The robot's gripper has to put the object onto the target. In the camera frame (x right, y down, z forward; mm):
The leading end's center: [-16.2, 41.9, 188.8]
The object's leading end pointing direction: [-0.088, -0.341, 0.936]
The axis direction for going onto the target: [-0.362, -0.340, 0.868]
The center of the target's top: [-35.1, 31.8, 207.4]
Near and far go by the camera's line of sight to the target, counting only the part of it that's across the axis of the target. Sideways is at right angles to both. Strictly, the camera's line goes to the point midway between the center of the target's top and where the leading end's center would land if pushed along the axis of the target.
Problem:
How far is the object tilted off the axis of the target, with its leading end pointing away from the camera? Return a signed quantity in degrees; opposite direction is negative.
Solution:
7
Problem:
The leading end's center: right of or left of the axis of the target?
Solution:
Right
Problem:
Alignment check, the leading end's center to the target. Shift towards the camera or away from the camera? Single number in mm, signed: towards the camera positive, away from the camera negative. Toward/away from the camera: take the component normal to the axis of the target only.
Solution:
5.8
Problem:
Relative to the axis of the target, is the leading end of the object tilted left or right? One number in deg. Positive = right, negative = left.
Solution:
15
